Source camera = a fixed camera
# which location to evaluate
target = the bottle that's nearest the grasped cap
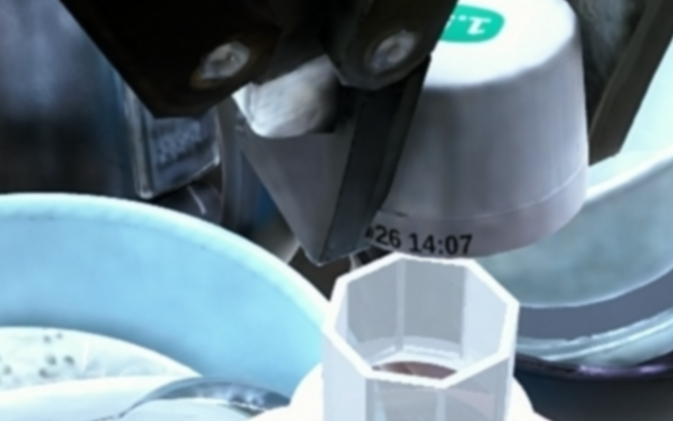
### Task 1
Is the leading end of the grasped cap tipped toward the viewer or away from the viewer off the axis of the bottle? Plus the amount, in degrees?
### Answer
Toward, 7°
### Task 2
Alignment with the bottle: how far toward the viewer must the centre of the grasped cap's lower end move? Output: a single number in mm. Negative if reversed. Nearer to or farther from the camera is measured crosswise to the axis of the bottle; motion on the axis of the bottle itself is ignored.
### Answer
2
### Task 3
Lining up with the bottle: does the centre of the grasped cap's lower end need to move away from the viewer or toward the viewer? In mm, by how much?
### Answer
Toward, 2 mm
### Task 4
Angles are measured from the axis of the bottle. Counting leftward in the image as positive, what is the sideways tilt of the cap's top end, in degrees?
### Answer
5°
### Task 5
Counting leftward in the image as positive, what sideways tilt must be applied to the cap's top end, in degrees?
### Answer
-5°
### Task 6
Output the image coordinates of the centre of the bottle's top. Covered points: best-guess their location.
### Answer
[421, 315]
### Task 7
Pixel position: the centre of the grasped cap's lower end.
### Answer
[456, 186]
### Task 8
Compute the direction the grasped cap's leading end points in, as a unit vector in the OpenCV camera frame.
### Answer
[0.06, 0.80, 0.60]
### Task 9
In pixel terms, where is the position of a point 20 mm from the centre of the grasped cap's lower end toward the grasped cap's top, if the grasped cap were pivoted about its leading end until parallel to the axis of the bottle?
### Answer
[463, 48]
